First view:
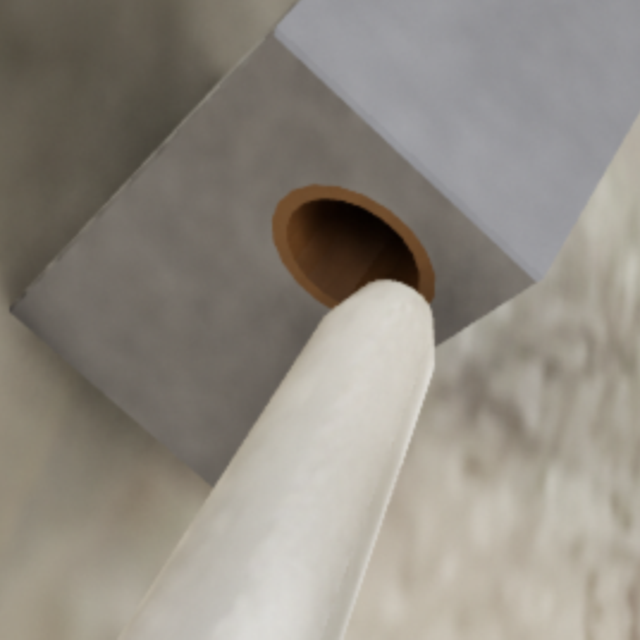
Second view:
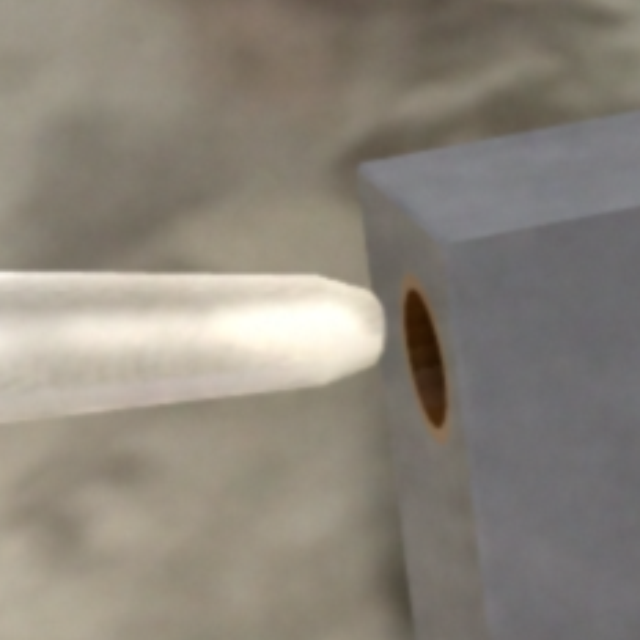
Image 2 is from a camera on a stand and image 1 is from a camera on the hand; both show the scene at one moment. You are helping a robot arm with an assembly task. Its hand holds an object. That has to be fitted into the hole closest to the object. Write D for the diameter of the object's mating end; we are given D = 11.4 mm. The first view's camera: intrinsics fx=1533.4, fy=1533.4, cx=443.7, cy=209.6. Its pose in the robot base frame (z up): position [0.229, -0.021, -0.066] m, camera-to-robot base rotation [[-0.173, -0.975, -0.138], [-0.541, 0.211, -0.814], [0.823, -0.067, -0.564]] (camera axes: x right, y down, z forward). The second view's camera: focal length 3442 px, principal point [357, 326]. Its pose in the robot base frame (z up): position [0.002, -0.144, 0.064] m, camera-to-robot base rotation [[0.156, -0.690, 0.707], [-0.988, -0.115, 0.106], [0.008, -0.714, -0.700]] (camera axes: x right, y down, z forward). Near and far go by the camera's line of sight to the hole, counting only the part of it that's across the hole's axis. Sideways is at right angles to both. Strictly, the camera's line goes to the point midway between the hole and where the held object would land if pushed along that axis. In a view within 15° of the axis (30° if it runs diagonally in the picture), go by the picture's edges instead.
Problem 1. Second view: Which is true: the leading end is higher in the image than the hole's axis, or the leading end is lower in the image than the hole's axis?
higher
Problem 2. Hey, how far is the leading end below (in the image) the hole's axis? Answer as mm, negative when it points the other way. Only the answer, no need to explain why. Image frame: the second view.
-3
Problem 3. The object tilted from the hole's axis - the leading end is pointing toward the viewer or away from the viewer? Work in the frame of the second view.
away
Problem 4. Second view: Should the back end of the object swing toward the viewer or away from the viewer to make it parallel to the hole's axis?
away
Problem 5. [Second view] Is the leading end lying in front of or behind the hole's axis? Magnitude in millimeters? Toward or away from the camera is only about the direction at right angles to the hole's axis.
in front, 6 mm
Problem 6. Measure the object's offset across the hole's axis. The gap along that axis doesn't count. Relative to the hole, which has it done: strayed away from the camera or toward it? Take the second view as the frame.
toward
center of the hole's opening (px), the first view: [352, 257]
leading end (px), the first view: [396, 307]
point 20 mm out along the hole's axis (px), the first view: [228, 428]
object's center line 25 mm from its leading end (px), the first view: [283, 541]
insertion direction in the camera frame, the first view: [0.41, -0.61, 0.68]
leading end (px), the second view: [376, 327]
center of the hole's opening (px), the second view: [425, 358]
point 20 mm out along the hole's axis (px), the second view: [198, 404]
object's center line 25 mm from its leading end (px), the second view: [85, 340]
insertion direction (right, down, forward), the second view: [0.96, -0.19, 0.21]
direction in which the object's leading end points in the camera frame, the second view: [0.95, -0.04, 0.31]
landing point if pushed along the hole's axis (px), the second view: [431, 316]
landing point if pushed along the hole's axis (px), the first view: [422, 267]
